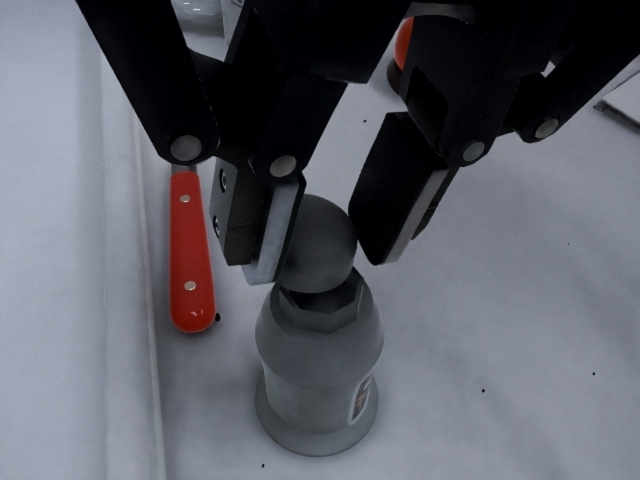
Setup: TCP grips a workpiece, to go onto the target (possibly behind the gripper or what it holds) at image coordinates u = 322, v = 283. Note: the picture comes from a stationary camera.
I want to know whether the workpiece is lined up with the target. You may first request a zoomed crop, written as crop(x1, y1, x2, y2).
crop(210, 140, 420, 350)
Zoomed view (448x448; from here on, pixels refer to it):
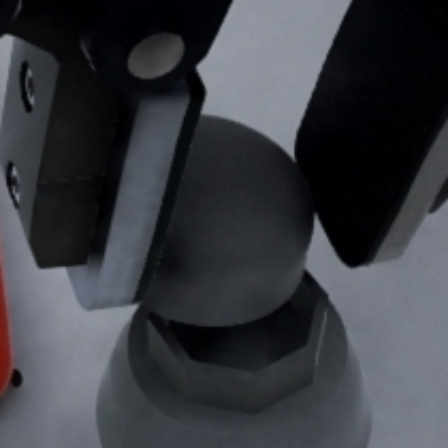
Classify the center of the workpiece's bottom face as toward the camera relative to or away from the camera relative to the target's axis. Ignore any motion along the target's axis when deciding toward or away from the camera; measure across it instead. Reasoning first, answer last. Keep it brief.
Leading end at (196, 233), target at (239, 306)
Gap along the axis ≈ 6.1 mm
Pushed straight on, it lands at (196, 263)
Its miss has a component of 42.2 px away from the camera
Scale that way ≈ 5.91 px/mm
Offset = 42.2 / 5.91 = 7.1 mm
So: Away
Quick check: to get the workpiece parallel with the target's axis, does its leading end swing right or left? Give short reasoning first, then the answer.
Leading end at (196, 233)
10 mm back along its center line: (214, 182)
If it were straight, that would be at (197, 180)
The difference has a component of 16.9 px right
At about 8.0 px/mm, that's 16.9 / 8.0 = 2.1 mm
Its tail end leans asin(2.1 / 10) = 12° that way, so its leading end points left
So: Right
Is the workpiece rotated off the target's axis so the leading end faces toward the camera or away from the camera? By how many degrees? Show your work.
Leading end at (196, 233)
10 mm back along its center line: (214, 182)
If it were straight, that would be at (197, 180)
The difference has a component of 0.0 px away from the camera
At about 5.83 px/mm, that's 0.0 / 5.83 = 0.0 mm
Its tail end leans asin(0.0 / 10) = 0° that way
So: 0 degrees
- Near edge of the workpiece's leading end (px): (193, 324)
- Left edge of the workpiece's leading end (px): (84, 214)
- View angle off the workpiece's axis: 42 degrees
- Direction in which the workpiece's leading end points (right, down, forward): [-0.24, 0.65, 0.73]
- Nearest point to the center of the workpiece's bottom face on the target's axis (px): (240, 277)
